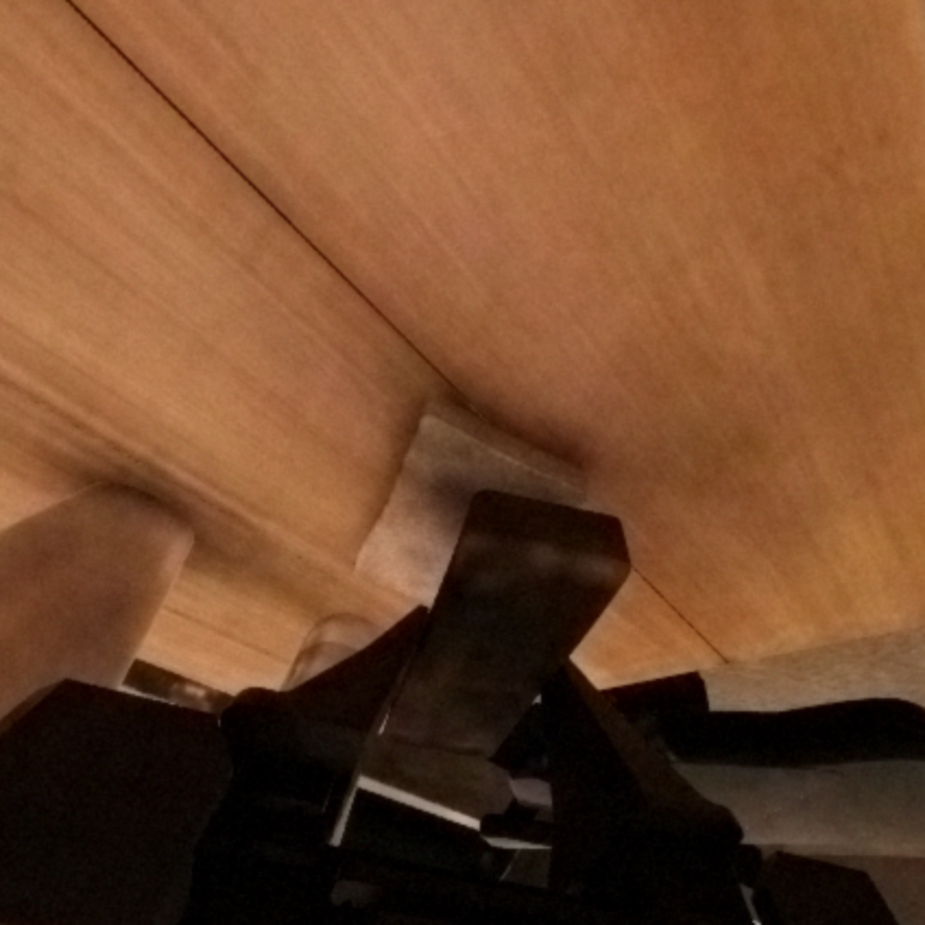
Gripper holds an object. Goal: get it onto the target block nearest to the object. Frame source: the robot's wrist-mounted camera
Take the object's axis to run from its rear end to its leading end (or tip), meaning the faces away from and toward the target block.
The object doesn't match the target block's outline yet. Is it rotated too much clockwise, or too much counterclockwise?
It's rotated too much counterclockwise.

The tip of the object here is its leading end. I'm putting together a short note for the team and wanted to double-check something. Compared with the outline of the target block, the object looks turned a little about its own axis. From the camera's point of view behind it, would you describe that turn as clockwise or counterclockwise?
Counterclockwise

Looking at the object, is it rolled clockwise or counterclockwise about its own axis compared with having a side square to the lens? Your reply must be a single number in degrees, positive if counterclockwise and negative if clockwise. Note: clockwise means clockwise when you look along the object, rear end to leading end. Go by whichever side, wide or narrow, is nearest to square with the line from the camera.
-14

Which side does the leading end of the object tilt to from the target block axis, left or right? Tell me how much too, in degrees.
1° left

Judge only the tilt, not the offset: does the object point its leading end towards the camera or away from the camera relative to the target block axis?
away

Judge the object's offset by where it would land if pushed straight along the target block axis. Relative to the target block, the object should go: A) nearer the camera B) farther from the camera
A

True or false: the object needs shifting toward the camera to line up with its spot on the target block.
True

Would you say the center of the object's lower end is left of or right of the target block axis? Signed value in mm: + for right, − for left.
23.1

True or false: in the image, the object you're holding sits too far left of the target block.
False

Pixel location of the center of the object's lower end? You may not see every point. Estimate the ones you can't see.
[490, 618]

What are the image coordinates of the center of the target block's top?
[451, 543]

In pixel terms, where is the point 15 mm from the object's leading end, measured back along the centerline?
[486, 648]

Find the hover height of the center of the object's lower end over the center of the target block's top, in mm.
31.7

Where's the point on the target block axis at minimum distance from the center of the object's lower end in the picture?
[435, 603]

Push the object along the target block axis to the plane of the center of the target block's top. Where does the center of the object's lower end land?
[500, 557]

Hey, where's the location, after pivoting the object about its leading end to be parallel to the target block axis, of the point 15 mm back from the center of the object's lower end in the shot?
[484, 652]

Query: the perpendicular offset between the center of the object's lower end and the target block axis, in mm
23.3
